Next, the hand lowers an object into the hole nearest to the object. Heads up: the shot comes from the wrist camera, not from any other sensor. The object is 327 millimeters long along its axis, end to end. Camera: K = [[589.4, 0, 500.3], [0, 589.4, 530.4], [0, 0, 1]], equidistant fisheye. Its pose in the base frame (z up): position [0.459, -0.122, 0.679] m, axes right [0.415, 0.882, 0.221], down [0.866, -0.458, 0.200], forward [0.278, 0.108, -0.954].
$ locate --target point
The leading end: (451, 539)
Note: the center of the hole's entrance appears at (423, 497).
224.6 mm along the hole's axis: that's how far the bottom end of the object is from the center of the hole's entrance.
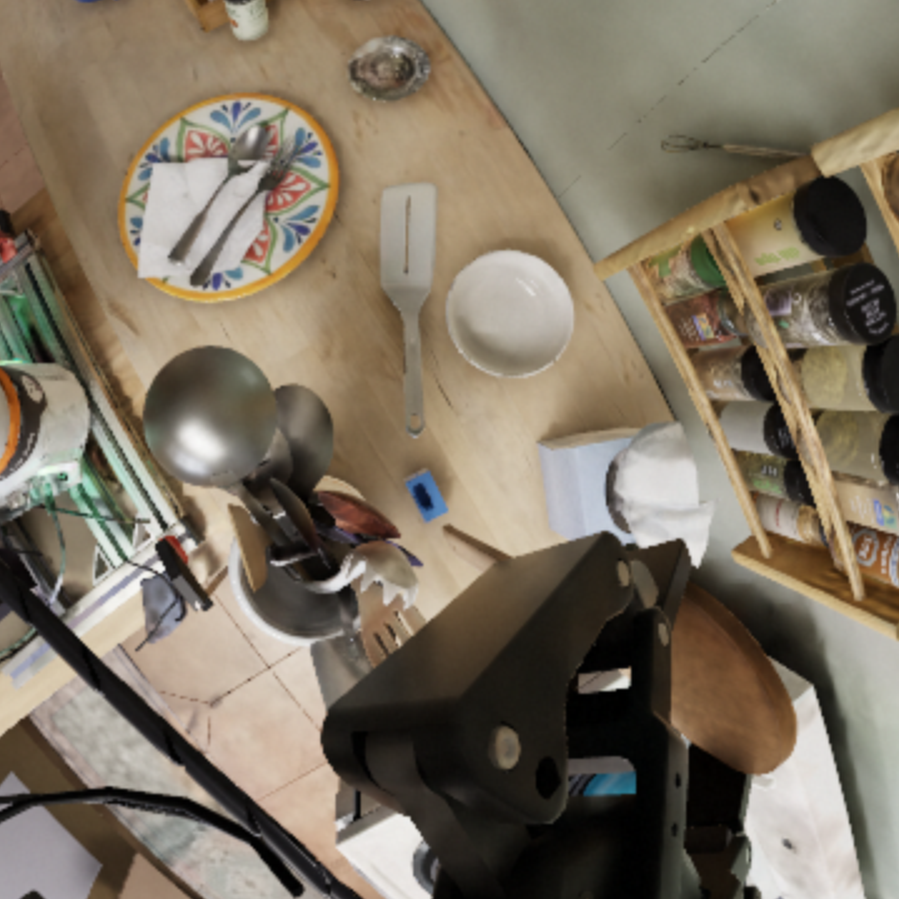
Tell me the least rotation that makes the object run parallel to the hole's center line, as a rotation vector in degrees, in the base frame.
[7, 1, 0]

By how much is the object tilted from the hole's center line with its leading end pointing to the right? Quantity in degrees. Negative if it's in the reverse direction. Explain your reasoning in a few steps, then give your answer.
Leading end at (451, 539)
50 mm back along its center line: (470, 550)
If it were straight, that would be at (462, 556)
The difference has a component of 7.9 px to the right
At about 1.52 px/mm, that's 7.9 / 1.52 = 5.2 mm
Its back end leans asin(5.2 / 50) = 6° that way, so its leading end points to the left
So: -6

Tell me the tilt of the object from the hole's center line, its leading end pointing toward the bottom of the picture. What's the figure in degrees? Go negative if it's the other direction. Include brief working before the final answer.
Leading end at (451, 539)
50 mm back along its center line: (470, 550)
If it were straight, that would be at (462, 556)
The difference has a component of 5.4 px toward the top of the picture
At about 1.49 px/mm, that's 5.4 / 1.49 = 3.6 mm
Its back end leans asin(3.6 / 50) = 4° that way, so its leading end points toward the bottom of the picture
So: +4

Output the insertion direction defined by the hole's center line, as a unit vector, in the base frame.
[0.00, 0.00, -1.00]

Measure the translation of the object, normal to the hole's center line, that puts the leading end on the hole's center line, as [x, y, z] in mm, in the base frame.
[1.9, 0.1, 0.0]
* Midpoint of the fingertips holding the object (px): (696, 645)
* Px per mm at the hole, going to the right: 0.9
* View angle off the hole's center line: 10°
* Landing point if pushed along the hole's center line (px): (422, 495)
